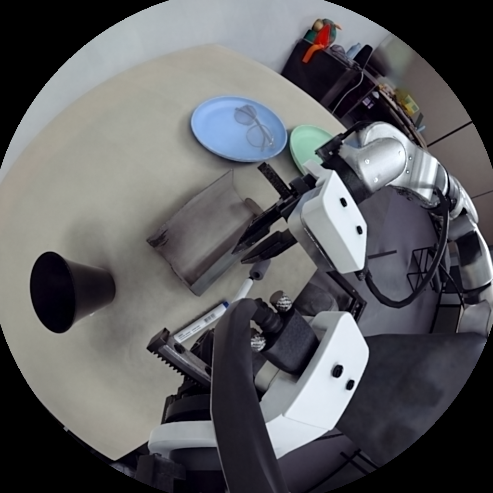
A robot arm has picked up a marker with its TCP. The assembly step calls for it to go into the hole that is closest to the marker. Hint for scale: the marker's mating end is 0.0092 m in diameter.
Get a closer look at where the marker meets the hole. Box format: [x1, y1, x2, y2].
[190, 250, 290, 350]
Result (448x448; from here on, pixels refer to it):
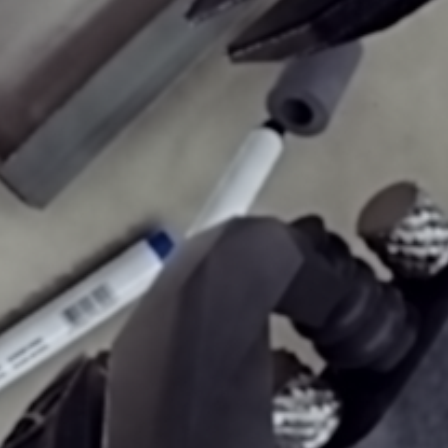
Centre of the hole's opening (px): (296, 112)
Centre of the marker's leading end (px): (273, 128)
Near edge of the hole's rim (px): (302, 101)
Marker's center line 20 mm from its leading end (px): (244, 177)
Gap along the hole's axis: 5.9 mm
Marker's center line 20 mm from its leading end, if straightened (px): (244, 177)
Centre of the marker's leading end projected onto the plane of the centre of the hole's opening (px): (281, 114)
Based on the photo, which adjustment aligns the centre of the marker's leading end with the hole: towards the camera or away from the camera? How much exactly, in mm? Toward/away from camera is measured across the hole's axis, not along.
3.9 mm towards
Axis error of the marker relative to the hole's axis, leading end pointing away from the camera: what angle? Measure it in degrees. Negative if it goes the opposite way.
0.2
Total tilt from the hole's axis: 0.3 degrees
